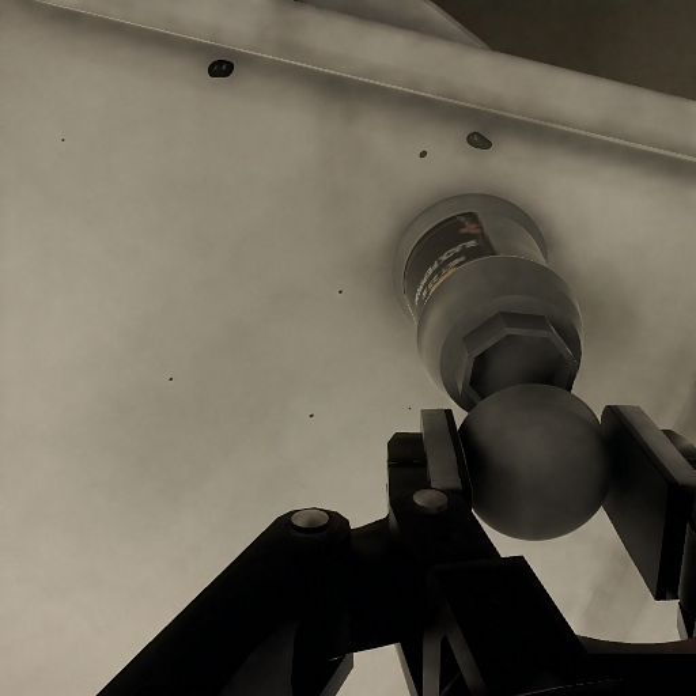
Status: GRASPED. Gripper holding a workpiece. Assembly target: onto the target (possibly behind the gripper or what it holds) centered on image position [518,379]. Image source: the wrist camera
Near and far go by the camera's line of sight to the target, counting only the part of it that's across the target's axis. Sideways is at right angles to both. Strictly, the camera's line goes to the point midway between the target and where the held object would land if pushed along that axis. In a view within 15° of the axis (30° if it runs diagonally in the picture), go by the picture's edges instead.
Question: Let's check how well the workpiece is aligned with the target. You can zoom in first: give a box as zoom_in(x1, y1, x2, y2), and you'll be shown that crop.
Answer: zoom_in(366, 270, 696, 600)
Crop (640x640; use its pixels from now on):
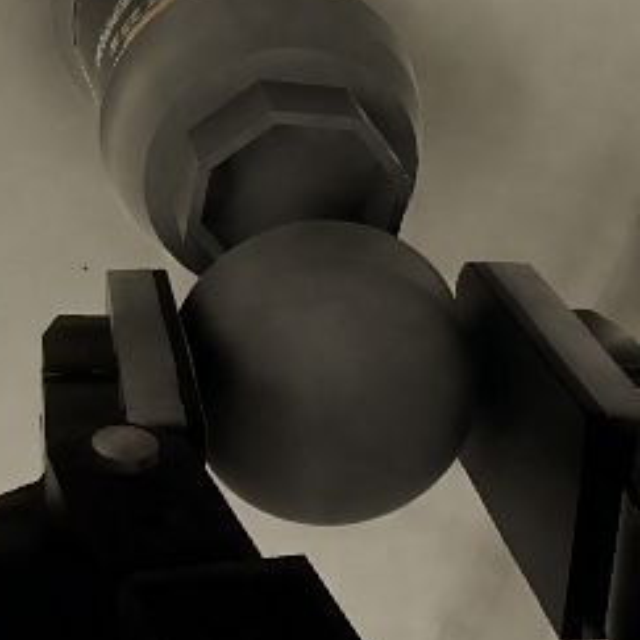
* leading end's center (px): (315, 358)
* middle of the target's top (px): (296, 212)
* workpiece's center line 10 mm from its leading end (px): (334, 403)
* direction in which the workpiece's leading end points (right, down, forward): [0.02, -0.32, 0.95]
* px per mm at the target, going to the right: 9.4
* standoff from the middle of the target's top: 10.5 mm
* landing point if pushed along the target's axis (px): (294, 306)

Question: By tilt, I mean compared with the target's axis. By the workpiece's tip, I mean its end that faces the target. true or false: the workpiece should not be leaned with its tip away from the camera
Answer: true

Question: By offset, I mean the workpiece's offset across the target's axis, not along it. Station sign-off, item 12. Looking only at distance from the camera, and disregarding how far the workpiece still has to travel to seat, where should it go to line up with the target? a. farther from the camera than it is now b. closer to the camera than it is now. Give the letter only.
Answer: b

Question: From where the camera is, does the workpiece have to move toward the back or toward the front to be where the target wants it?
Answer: front
